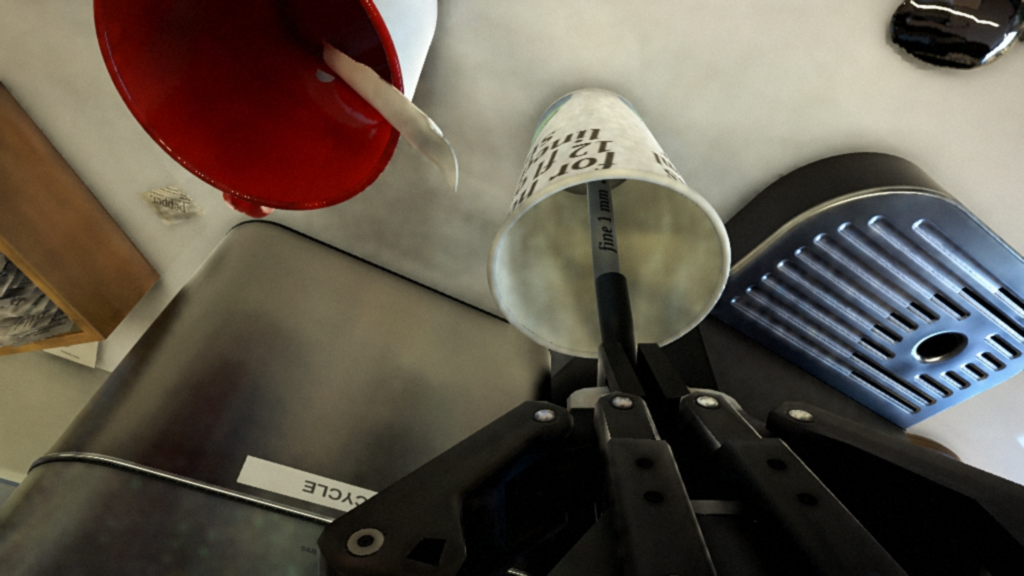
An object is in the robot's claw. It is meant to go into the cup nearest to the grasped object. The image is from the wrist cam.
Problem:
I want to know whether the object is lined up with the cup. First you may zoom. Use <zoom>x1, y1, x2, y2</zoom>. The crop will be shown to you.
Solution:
<zoom>470, 80, 890, 500</zoom>
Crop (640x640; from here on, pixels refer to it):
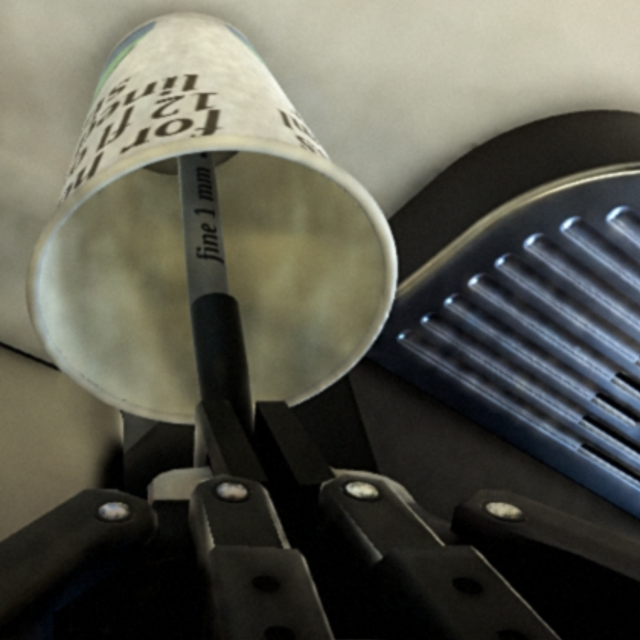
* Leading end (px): (214, 309)
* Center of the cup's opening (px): (207, 304)
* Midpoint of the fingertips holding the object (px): (234, 447)
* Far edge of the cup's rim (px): (223, 419)
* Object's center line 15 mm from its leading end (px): (220, 357)
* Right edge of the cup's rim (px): (386, 279)
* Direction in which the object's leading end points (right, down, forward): [0.02, -0.75, 0.66]
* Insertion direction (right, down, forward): [0.05, -0.65, 0.76]
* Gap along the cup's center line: 1.5 mm
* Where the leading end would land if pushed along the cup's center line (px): (213, 305)
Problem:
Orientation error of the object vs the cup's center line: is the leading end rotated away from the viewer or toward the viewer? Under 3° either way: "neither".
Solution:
Toward
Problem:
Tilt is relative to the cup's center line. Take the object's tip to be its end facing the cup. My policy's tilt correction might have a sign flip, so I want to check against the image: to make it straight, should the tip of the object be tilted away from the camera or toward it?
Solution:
The tip should be tilted away from the camera.
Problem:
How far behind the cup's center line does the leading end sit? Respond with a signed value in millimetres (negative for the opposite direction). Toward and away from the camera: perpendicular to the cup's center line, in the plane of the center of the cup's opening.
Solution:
0.6
